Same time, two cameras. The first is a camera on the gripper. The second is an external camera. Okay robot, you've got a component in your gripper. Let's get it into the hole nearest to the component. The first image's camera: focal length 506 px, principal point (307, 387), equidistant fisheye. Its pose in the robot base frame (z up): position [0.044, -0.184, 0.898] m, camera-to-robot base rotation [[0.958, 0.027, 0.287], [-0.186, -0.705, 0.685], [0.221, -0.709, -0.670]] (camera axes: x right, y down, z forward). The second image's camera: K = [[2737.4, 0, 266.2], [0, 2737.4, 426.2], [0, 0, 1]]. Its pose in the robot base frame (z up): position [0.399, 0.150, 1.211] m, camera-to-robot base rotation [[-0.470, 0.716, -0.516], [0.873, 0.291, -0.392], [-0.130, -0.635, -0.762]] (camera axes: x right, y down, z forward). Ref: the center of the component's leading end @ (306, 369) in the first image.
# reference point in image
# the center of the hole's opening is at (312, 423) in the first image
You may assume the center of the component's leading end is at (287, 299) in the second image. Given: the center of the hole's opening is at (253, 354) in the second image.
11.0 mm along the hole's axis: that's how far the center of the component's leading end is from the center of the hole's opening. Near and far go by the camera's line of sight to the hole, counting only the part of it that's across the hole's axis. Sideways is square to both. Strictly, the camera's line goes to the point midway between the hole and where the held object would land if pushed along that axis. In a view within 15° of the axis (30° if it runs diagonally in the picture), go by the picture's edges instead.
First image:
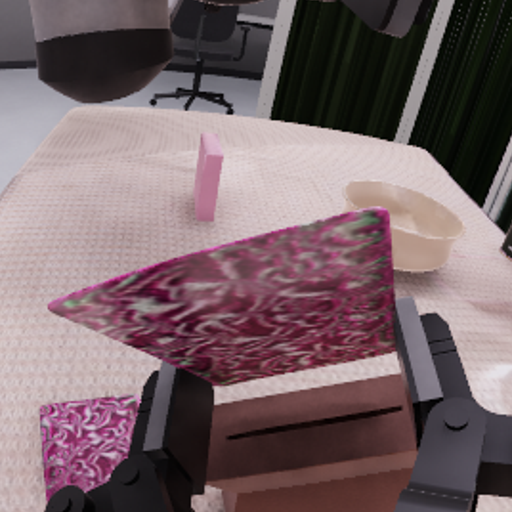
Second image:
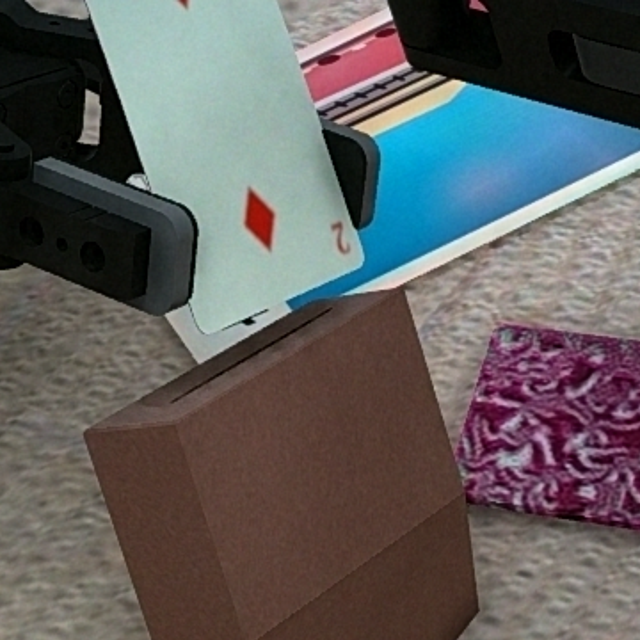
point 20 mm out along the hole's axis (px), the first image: (303, 409)
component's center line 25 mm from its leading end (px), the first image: (288, 350)
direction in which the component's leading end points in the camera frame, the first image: [0.18, 0.16, 0.97]
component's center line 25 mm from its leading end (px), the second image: (247, 184)
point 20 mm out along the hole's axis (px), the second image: (225, 264)
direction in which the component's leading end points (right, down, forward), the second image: [0.33, 0.94, 0.11]
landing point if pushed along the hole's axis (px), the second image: (302, 349)
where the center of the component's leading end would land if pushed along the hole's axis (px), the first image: (310, 380)

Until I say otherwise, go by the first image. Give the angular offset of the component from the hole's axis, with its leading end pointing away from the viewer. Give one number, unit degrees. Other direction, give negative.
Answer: 4

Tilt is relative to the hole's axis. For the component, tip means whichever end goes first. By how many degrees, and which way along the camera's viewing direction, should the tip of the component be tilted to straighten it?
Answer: 4° toward the camera

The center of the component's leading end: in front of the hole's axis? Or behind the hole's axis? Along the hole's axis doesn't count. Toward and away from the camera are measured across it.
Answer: behind

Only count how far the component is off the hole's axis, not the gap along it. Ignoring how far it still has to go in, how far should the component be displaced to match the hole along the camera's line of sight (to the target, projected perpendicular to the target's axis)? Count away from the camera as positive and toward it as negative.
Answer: -13 mm

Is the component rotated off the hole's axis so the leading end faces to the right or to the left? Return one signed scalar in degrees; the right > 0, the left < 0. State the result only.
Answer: 5
